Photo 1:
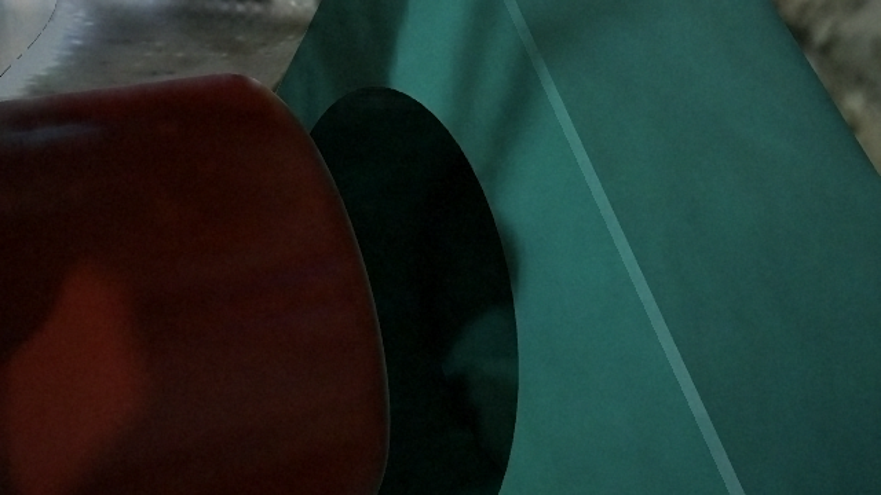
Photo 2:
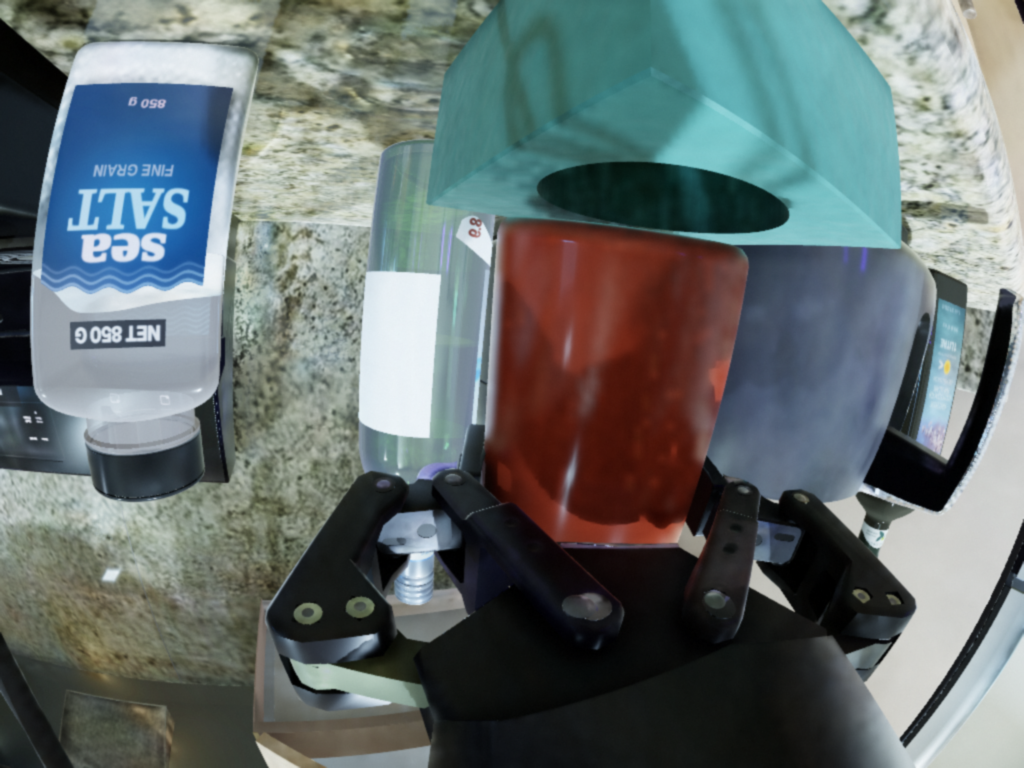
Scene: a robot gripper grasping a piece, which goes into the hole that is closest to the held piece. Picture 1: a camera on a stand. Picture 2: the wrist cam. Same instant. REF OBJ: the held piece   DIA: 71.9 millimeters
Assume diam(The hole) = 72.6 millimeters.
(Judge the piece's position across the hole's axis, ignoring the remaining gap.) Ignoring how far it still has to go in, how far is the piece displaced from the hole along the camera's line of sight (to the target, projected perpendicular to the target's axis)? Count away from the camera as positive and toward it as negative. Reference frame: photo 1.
+9 mm

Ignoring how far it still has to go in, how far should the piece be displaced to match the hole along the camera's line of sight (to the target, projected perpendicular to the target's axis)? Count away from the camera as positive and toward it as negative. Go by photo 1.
-9 mm

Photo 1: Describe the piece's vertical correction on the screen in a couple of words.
Move it down

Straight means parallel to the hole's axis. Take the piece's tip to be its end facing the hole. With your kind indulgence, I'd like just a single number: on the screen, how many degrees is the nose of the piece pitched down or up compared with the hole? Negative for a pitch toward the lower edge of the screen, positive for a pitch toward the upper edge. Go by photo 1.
+8.7°

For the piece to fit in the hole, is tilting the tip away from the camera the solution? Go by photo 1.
Yes
